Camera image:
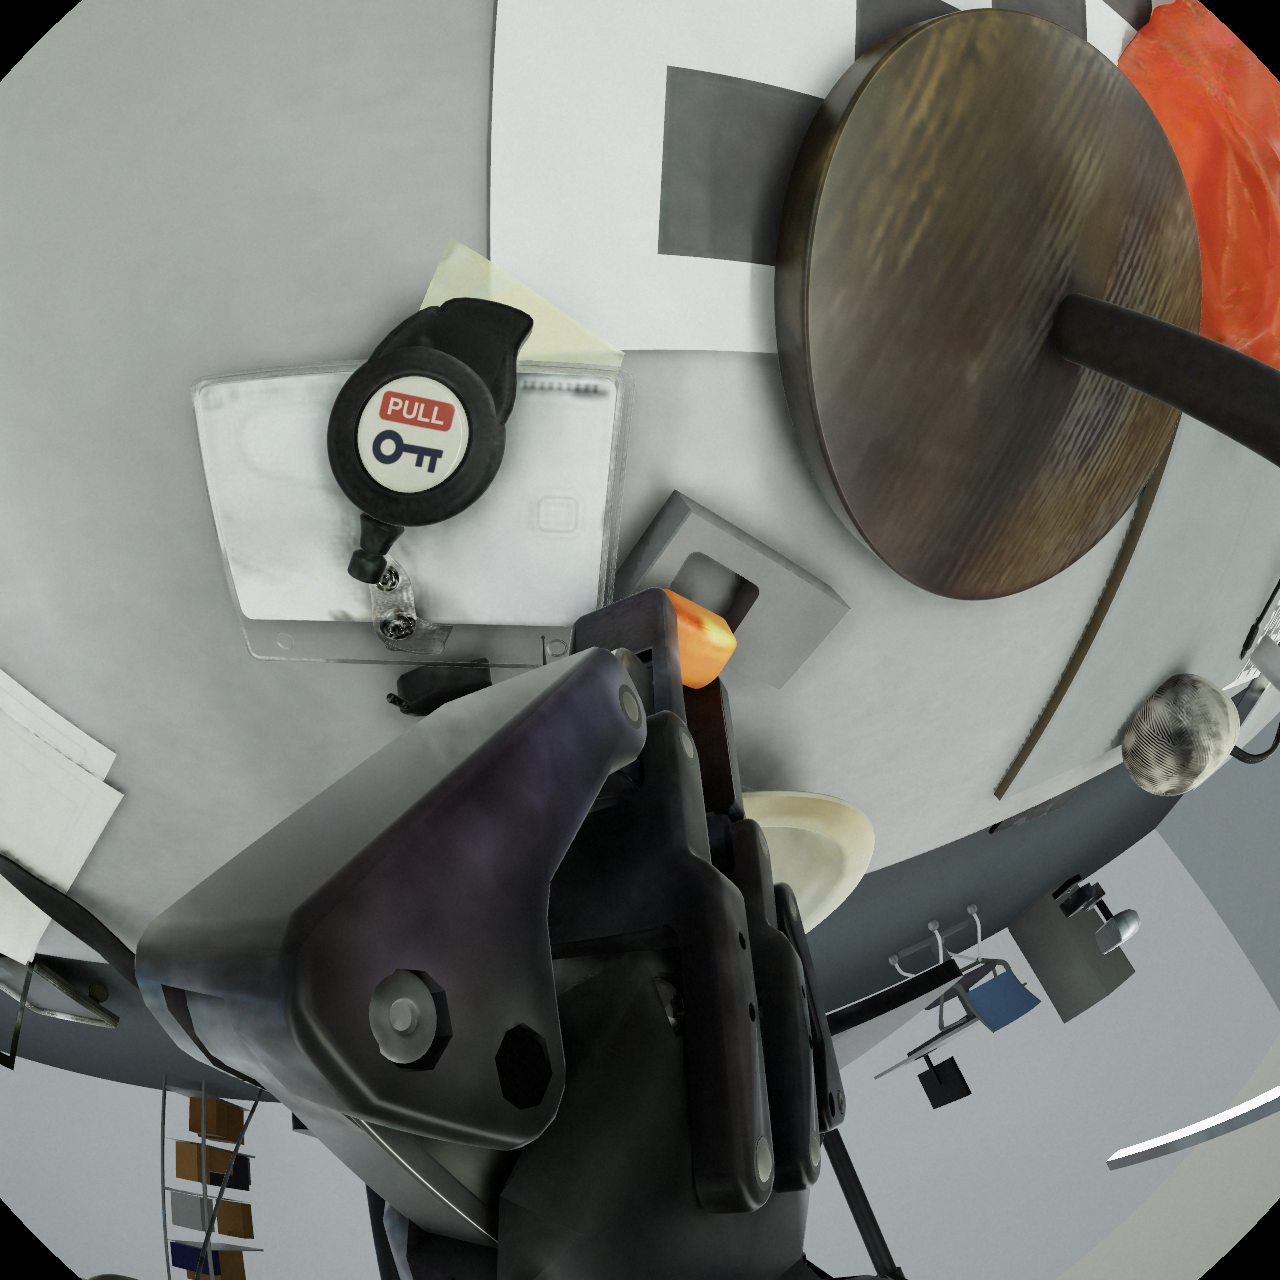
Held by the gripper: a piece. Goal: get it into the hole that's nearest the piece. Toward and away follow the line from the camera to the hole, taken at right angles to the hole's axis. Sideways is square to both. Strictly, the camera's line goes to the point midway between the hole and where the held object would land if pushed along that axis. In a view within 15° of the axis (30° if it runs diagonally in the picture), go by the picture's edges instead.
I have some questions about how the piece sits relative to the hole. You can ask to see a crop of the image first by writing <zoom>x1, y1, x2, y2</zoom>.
<zoom>550, 490, 810, 750</zoom>
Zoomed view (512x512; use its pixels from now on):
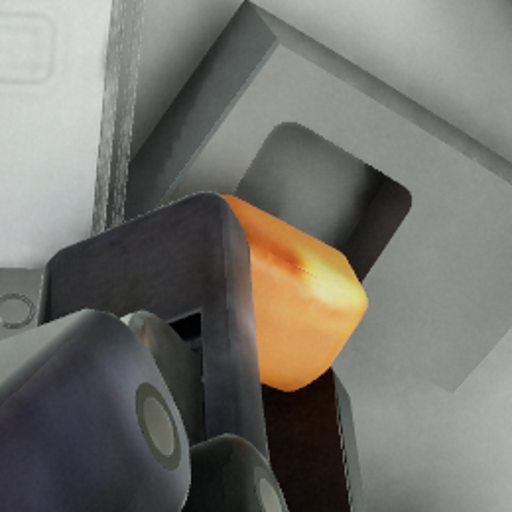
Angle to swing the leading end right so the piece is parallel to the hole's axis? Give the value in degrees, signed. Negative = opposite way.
0
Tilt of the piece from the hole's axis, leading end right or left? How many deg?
0°
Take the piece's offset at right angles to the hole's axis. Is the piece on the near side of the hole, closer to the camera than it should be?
No
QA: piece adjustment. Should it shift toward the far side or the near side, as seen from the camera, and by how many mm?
Near side, 1 mm
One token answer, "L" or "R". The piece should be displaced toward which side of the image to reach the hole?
R
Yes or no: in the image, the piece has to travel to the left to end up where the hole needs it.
No
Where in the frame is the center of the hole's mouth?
(315, 216)
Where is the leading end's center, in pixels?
(249, 267)
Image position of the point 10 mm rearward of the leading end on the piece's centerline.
(276, 317)
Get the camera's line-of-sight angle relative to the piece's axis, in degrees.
40°
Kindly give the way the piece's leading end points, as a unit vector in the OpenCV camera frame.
[-0.25, -0.59, 0.77]
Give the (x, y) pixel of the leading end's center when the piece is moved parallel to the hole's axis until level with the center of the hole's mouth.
(248, 264)
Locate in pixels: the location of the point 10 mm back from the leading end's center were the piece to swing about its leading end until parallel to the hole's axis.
(276, 318)
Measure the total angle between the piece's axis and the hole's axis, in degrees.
0°
